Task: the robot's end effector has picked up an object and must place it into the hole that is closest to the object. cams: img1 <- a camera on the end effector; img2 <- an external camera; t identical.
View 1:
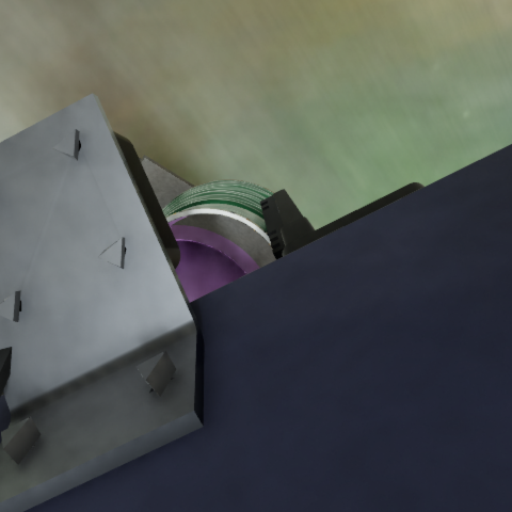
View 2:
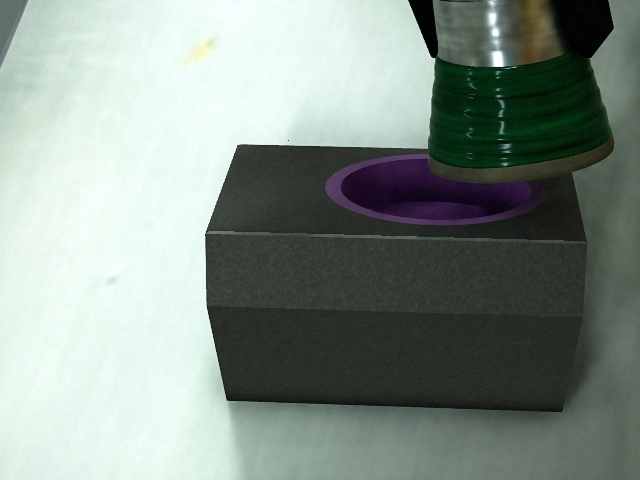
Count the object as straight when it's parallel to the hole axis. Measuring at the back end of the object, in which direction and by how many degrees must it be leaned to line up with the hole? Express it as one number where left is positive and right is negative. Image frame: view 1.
-6.1°
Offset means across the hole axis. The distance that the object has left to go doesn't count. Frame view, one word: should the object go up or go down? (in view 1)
down
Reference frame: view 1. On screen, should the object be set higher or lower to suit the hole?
lower
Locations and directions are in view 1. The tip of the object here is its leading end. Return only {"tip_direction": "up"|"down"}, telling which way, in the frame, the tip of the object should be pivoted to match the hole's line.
{"tip_direction": "down"}
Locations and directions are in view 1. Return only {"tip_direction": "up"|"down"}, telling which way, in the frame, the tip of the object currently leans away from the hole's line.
{"tip_direction": "up"}
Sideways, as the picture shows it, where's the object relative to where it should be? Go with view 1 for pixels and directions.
Too far right
